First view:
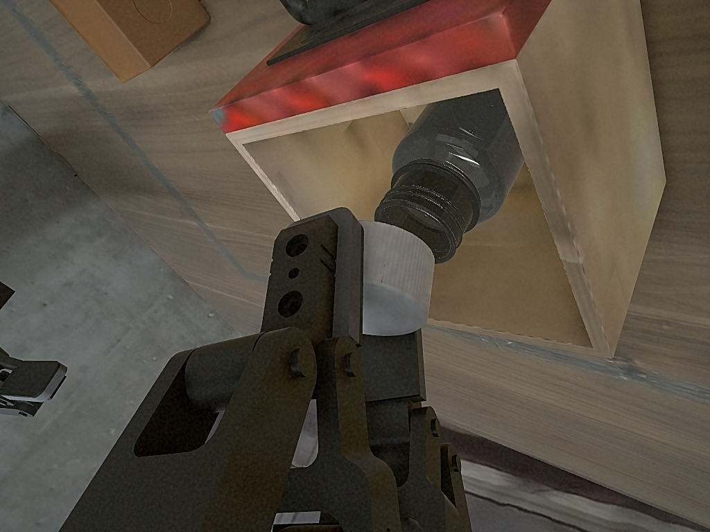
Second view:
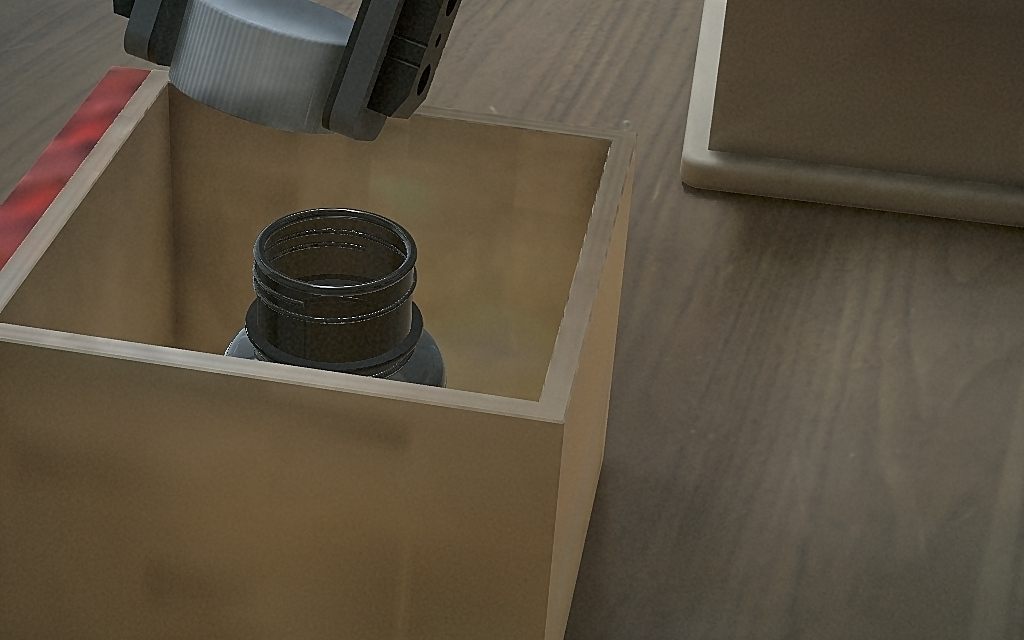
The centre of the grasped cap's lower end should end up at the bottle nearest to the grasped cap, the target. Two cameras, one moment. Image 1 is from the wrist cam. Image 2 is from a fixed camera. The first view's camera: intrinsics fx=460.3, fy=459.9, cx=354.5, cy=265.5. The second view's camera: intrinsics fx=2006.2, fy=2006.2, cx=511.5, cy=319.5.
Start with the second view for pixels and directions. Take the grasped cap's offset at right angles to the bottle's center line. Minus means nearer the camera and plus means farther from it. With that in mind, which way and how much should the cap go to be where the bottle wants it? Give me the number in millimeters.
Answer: -13 mm

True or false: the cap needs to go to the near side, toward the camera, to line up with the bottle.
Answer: True

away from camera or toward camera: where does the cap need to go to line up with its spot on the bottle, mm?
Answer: toward camera, 13 mm

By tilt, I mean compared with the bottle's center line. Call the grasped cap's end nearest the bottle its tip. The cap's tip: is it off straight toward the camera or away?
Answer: Toward, by 12°.

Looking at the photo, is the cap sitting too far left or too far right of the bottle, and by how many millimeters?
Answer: Too far left, 15 mm

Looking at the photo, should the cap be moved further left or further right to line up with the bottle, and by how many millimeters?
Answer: Further right, 15 mm

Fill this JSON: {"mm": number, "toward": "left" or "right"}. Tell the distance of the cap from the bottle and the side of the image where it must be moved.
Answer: {"mm": 15, "toward": "right"}

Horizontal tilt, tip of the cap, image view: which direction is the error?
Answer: Left

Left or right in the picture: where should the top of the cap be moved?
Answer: Left

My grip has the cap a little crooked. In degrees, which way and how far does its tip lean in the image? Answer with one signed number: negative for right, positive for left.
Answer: 15°
